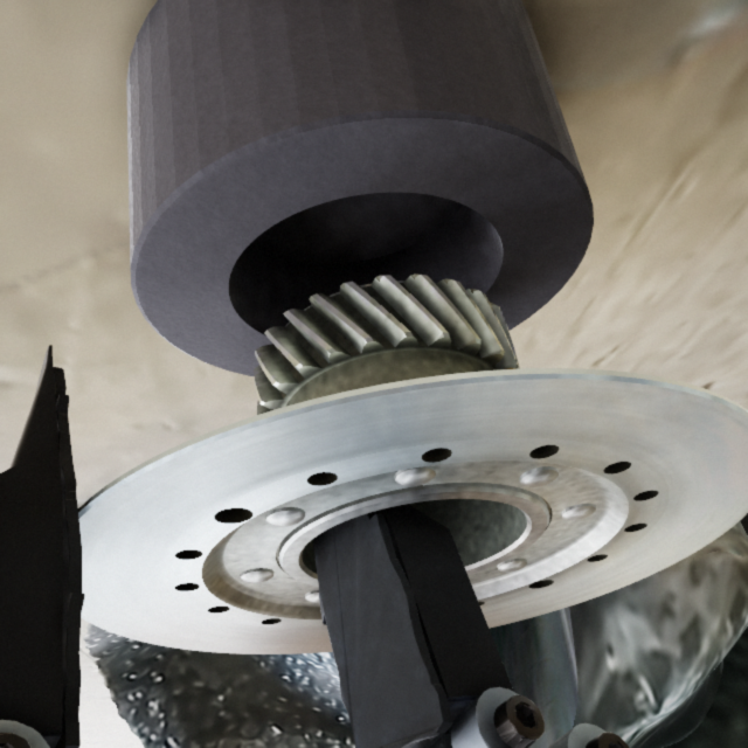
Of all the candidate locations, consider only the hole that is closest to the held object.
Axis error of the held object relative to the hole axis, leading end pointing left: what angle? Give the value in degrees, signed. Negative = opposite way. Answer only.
0

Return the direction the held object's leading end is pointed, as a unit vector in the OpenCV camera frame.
[-0.14, -0.84, 0.53]

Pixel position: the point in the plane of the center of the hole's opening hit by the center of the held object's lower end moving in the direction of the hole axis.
(375, 317)

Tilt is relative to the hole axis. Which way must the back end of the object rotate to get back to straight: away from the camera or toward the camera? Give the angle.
Away from the camera, 6°

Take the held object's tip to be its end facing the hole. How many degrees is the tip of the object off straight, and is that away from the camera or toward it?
6°, away from the camera

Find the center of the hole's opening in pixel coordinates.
(367, 282)

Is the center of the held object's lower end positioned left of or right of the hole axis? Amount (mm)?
0 mm

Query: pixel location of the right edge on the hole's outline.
(502, 258)

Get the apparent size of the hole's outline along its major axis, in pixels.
277

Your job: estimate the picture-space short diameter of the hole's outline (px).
150

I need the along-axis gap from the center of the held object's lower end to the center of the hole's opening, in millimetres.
7

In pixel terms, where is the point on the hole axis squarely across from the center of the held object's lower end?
(373, 315)

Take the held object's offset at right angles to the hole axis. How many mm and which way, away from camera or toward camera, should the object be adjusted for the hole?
13 mm toward the camera.

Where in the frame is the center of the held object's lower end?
(380, 348)

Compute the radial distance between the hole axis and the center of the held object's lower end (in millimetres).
13
